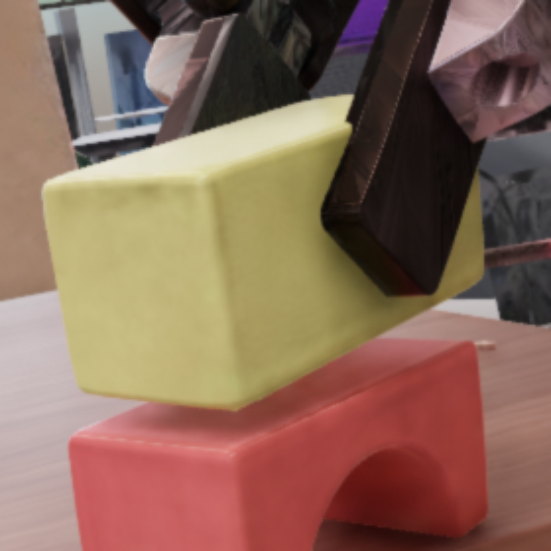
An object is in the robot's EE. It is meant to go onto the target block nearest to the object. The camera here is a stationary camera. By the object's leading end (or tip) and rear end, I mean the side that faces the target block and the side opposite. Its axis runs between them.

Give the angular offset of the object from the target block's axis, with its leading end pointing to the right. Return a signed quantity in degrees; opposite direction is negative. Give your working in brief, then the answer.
Leading end at [290, 336]
20 mm back along its center line: [271, 196]
If it were straight, that would be at [275, 194]
The difference has a component of 4.3 px to the left
At about 7.35 px/mm, that's 4.3 / 7.35 = 0.6 mm
Its rear end leans asin(0.6 / 20) = 2° that way, so its leading end points to the right
Answer: 2

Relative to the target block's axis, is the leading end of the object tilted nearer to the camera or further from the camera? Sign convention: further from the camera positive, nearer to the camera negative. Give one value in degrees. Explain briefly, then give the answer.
If it were straight, the object would be seen about 79° from end-on
It's seen about 75° from end-on
Its rear end leans 79 - 75 = 4° nearer to the camera, so its leading end points further from the camera
Answer: 4

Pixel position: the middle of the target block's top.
[282, 382]

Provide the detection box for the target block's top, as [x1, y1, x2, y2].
[61, 332, 481, 452]

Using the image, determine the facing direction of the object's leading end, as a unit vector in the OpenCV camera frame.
[0.18, 0.93, 0.31]

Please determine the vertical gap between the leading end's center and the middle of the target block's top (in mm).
6.1 mm

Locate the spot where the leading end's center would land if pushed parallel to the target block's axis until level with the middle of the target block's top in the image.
[295, 377]
